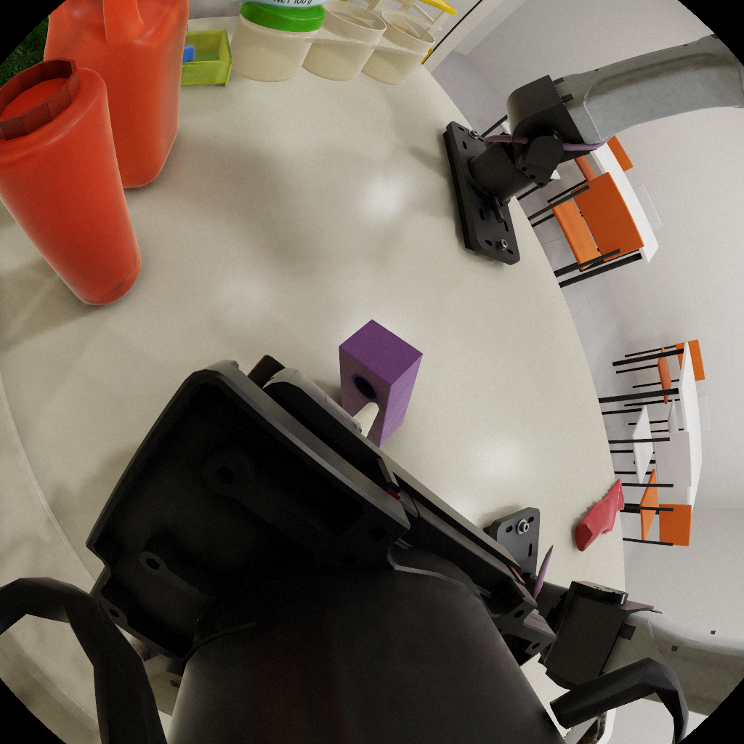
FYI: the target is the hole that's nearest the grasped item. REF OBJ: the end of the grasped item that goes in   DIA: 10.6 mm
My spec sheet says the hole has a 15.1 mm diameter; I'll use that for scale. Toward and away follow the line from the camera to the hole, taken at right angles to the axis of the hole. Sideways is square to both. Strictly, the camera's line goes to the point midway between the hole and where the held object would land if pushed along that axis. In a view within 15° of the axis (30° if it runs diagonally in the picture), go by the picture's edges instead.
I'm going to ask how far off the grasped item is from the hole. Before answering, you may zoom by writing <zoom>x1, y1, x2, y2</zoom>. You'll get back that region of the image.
<zoom>330, 340, 430, 440</zoom>
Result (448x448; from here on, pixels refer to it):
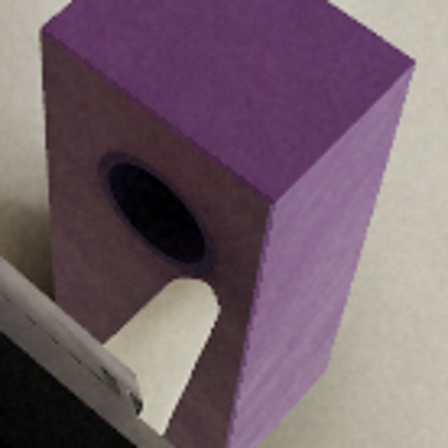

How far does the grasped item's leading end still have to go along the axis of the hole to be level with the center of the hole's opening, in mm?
4.3 mm

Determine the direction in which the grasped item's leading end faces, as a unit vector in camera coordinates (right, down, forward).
[0.45, -0.56, 0.69]

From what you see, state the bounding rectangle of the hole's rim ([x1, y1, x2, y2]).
[108, 163, 205, 263]

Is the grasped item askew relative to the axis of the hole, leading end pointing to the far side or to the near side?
far side

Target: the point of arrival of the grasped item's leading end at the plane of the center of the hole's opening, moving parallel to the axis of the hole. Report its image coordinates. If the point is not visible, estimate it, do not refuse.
[225, 264]

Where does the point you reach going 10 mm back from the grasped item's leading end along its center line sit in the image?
[159, 347]

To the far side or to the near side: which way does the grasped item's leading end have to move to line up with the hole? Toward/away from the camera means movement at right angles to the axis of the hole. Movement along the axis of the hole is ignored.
far side

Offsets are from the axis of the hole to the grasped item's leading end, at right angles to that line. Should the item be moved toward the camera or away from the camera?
away from the camera

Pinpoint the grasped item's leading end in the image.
[200, 289]

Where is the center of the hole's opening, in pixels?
[156, 214]

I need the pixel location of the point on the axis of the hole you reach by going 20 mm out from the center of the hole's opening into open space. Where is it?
[37, 326]

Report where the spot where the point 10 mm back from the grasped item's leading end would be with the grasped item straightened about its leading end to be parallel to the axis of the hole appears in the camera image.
[141, 348]
